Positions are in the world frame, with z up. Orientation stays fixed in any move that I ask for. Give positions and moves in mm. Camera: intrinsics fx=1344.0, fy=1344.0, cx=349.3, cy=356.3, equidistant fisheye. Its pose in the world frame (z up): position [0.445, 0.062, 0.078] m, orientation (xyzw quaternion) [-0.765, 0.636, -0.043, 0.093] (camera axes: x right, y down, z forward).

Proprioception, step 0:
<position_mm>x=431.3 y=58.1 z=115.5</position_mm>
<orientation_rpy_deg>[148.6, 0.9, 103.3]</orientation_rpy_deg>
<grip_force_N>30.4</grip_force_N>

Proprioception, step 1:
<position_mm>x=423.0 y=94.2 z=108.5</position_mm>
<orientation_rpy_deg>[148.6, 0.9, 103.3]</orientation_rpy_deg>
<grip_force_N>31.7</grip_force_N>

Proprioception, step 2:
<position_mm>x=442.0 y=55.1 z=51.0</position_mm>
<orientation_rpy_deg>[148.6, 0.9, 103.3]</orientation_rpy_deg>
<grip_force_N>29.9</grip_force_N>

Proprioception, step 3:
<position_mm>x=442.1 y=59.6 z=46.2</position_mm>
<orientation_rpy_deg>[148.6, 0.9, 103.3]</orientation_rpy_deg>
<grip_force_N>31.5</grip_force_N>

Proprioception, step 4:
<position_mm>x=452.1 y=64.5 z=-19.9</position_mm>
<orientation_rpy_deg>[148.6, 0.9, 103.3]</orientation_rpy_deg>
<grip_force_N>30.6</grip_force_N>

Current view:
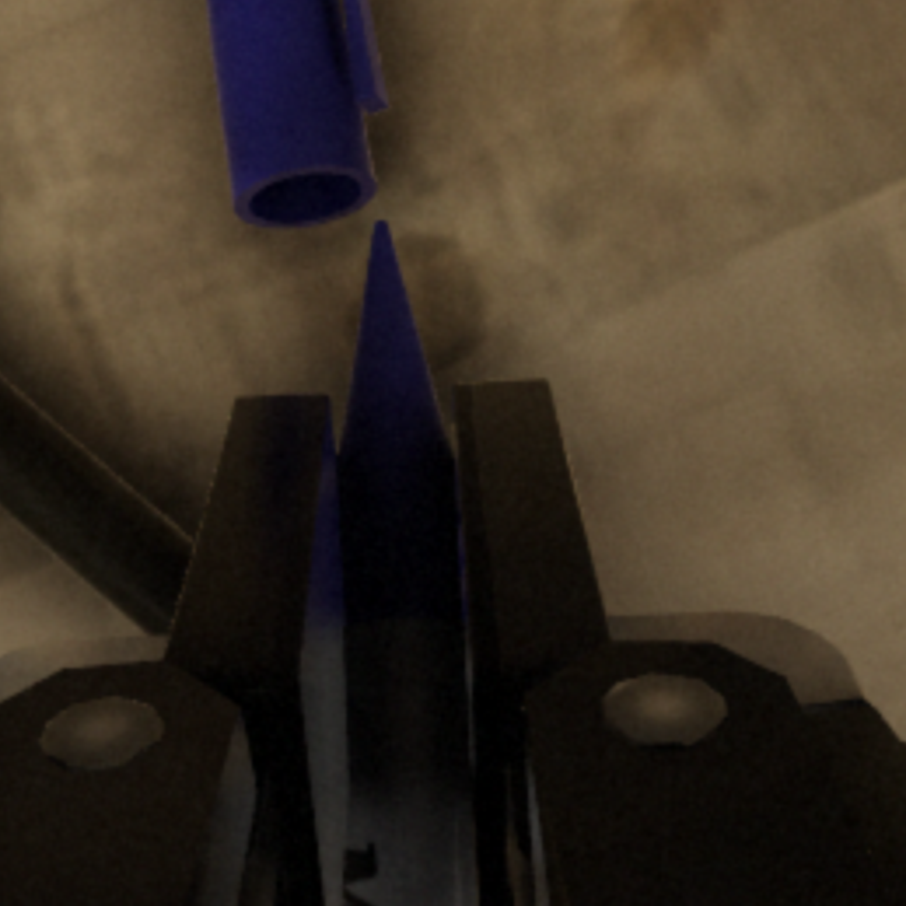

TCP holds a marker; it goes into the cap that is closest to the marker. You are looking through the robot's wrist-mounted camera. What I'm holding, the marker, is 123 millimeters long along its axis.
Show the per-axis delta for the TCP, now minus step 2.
x=10.1 y=9.4 z=-70.9
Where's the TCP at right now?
x=452.1 y=64.5 z=-19.9
